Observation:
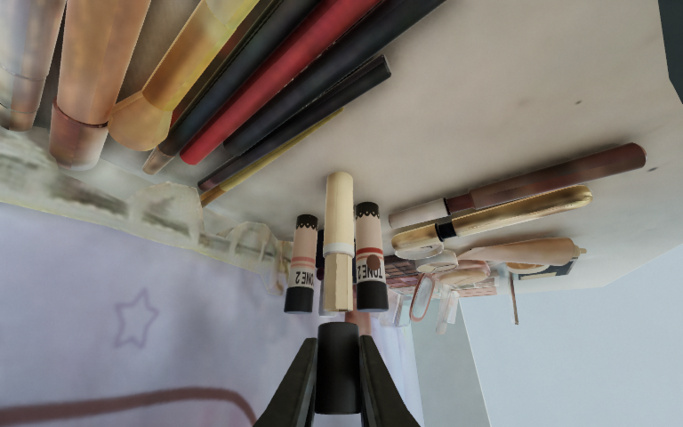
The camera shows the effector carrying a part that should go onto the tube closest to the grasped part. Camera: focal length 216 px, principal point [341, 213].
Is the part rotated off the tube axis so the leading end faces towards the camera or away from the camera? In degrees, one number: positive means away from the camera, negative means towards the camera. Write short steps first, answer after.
If it were straight, the part would be seen about 87° from end-on
It's seen about 79° from end-on
Its back end leans 87 - 79 = 8° towards the camera, so its leading end points away from the camera
Answer: +8
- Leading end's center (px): [338, 325]
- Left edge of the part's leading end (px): [318, 325]
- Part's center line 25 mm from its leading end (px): [338, 398]
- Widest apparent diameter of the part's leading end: 41 px
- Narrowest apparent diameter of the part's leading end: 9 px
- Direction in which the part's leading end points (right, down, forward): [0.00, -0.78, 0.62]
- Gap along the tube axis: 6.4 mm
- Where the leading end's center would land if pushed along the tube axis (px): [338, 310]
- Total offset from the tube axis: 0.5 mm
